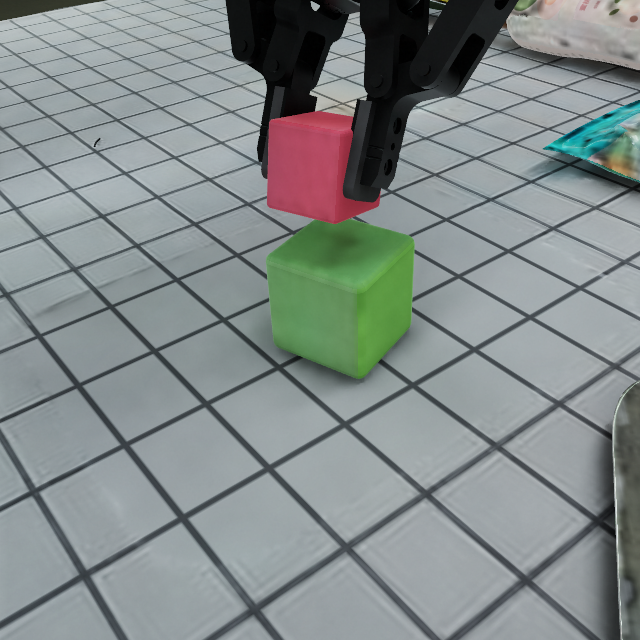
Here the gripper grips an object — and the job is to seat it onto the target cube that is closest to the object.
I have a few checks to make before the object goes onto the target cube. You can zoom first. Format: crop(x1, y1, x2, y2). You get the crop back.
crop(210, 90, 490, 370)
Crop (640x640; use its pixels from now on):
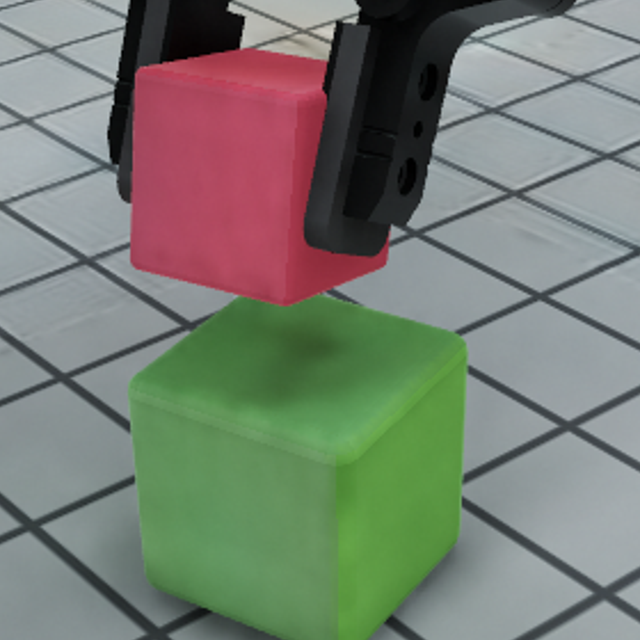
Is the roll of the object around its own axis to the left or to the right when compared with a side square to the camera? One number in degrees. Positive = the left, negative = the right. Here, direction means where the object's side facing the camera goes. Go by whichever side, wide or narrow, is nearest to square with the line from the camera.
32
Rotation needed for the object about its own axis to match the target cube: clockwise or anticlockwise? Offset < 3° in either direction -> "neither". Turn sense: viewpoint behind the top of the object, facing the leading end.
neither
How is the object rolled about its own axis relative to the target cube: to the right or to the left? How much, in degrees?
0°
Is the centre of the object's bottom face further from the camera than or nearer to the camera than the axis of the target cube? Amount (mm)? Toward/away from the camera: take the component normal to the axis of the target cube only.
2.8 mm further
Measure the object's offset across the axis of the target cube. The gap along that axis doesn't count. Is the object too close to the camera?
No.
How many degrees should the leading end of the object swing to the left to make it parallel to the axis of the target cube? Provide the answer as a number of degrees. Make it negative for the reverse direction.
-5
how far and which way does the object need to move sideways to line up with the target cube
6.8 mm right
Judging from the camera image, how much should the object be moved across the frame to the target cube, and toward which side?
6.8 mm toward the right
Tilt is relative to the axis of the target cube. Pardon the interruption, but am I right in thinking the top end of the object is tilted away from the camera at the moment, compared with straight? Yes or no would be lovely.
Yes
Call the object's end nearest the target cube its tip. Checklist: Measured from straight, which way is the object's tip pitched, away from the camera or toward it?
The tip is pitched 12° toward the camera.
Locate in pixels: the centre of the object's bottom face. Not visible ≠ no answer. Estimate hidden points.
(260, 269)
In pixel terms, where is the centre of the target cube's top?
(298, 353)
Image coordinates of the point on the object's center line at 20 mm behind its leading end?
(266, 161)
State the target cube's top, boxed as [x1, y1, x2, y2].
[125, 273, 468, 448]
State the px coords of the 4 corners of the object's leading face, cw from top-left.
(125, 269), (236, 233), (390, 268), (287, 310)
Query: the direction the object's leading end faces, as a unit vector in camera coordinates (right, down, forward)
[-0.06, 0.91, 0.42]
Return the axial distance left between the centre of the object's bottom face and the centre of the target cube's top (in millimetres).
16.8
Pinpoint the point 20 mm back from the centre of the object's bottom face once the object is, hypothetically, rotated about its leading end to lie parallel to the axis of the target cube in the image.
(256, 169)
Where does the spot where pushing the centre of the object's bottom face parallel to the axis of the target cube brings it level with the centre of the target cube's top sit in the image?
(263, 347)
